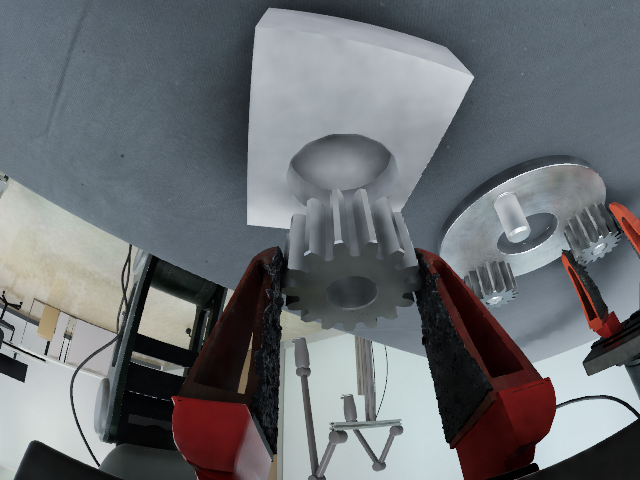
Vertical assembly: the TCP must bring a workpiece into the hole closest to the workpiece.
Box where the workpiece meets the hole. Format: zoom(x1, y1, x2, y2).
zoom(180, 60, 470, 350)
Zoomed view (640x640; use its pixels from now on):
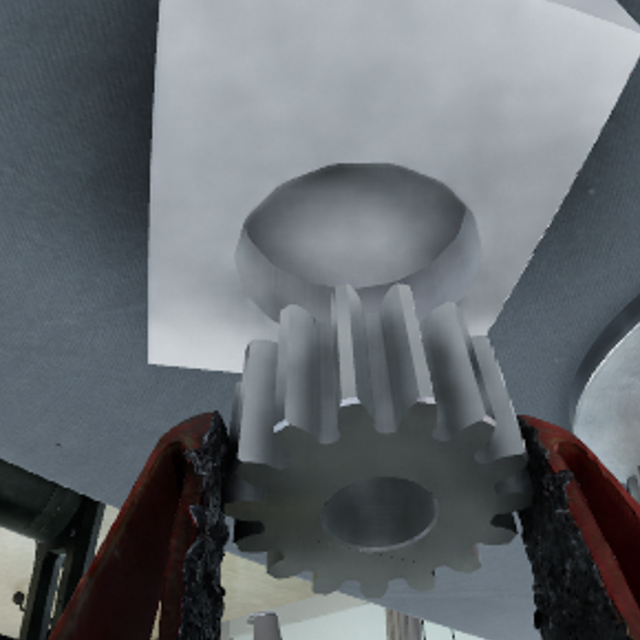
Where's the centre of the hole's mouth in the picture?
[359, 263]
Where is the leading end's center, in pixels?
[368, 394]
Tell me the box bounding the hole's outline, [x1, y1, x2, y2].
[236, 163, 480, 342]
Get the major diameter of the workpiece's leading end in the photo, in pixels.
260
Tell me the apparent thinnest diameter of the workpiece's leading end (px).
199
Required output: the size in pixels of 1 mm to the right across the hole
5.7
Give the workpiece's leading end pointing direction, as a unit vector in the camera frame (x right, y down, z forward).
[0.00, -0.66, 0.75]
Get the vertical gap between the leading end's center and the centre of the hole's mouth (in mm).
23.9
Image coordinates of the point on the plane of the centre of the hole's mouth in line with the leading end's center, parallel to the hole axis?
[360, 286]
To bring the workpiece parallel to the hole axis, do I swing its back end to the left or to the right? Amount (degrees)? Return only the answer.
1° left
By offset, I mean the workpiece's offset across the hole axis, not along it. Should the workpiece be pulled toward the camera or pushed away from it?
pulled
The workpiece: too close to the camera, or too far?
Too far
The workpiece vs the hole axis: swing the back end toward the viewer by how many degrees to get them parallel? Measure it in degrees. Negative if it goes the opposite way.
-14
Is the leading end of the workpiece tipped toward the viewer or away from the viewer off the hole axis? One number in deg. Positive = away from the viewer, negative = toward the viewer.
+14
